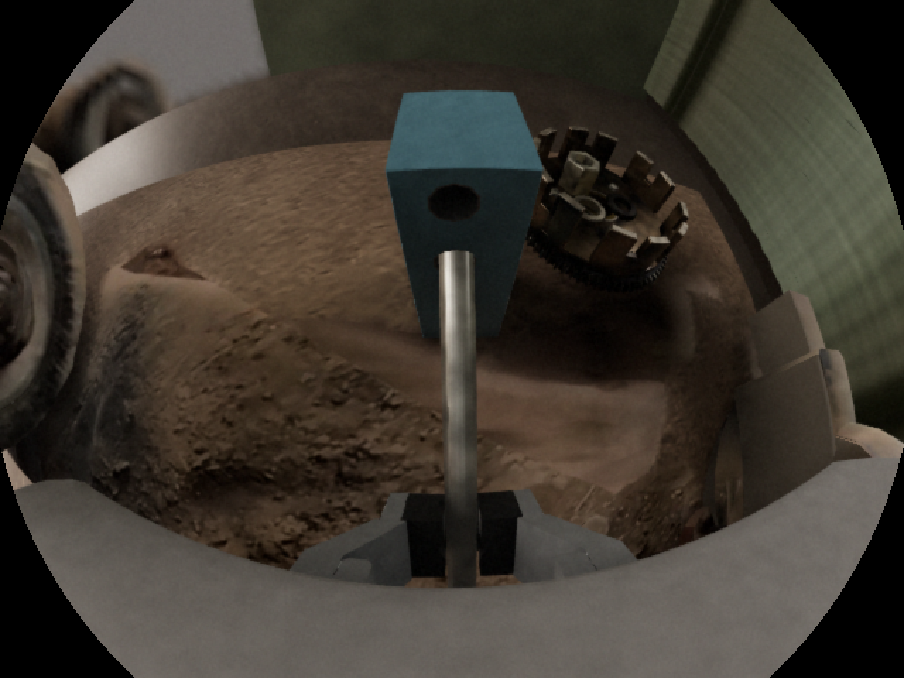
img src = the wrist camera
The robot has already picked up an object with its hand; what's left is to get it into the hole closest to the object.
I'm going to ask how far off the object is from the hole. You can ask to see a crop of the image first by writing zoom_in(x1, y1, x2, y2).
zoom_in(310, 140, 570, 400)
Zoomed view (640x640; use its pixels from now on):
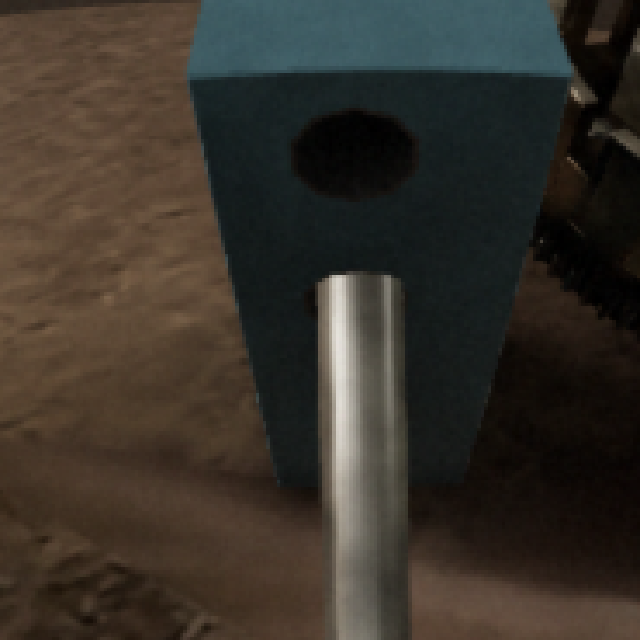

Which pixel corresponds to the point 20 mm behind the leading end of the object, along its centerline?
x=364, y=480

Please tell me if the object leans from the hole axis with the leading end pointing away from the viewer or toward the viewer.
toward

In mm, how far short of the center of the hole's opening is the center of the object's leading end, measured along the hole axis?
19.8 mm

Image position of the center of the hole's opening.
x=354, y=156

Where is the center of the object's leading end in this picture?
x=359, y=285

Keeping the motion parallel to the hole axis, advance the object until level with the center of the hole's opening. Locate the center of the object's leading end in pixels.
x=355, y=154

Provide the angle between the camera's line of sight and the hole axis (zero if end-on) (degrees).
43

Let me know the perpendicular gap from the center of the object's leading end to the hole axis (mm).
0.4
